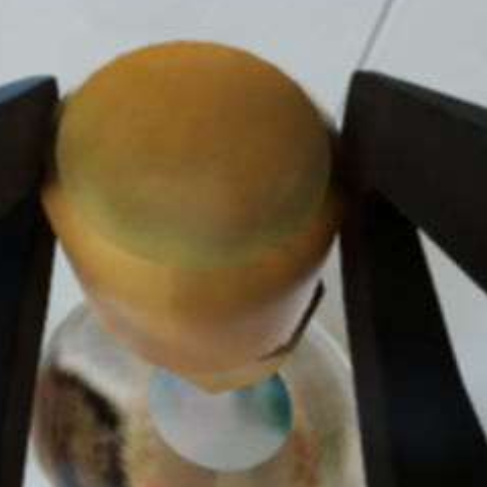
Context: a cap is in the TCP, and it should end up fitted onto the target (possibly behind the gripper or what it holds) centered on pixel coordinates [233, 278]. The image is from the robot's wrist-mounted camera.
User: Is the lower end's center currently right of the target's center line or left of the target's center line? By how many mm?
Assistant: Left, 5.9 mm

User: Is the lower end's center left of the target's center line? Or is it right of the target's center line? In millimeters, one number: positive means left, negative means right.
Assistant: 5.9

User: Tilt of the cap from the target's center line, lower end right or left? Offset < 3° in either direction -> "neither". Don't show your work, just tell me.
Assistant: neither

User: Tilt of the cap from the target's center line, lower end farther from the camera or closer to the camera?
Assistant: Closer

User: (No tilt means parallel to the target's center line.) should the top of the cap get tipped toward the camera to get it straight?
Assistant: yes

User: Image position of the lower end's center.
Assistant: [196, 258]

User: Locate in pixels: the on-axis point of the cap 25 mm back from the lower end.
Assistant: [207, 161]

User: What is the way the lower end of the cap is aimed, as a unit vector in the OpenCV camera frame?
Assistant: [-0.15, 0.44, 0.88]

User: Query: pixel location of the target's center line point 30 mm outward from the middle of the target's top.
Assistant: [260, 192]

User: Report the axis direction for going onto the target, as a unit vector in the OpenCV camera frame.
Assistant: [-0.16, 0.37, 0.91]

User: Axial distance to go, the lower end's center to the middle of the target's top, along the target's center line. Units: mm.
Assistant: 7.6 mm

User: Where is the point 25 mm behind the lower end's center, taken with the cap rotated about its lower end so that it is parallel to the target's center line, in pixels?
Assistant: [208, 177]

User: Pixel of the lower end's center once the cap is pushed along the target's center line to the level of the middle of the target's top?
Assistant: [194, 275]

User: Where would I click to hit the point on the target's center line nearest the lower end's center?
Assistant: [238, 261]
